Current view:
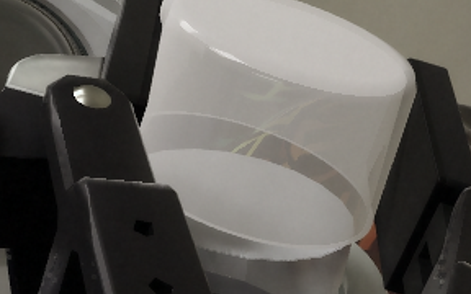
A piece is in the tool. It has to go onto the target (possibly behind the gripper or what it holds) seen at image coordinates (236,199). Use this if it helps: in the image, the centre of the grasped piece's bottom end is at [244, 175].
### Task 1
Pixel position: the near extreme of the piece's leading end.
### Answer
[231, 235]

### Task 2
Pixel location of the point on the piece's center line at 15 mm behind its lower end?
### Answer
[272, 95]

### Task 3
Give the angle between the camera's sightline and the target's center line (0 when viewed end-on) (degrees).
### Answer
65.7

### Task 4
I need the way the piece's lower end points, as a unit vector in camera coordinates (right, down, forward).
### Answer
[-0.30, 0.90, 0.32]

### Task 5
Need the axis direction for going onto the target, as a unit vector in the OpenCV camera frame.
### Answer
[-0.20, 0.93, 0.31]

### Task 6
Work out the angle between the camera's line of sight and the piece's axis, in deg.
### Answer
66.8

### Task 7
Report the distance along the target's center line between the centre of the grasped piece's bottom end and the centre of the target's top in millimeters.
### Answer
2.9 mm

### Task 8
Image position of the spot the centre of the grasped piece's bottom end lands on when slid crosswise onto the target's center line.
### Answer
[239, 183]

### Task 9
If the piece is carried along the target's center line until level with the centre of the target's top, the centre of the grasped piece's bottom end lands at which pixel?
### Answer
[241, 190]

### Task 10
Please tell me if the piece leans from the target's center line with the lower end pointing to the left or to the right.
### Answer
Left

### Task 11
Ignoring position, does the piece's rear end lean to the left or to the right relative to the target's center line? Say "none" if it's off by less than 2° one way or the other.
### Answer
Right

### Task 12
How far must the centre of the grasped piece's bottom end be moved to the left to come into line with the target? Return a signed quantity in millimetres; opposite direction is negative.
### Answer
0.5

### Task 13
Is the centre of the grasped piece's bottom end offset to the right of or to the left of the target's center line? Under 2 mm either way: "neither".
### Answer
neither

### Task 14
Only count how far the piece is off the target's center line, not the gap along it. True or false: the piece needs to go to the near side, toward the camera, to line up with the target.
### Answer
True

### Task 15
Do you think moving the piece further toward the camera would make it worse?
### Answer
No

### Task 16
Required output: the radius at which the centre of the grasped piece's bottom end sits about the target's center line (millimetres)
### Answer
4.0
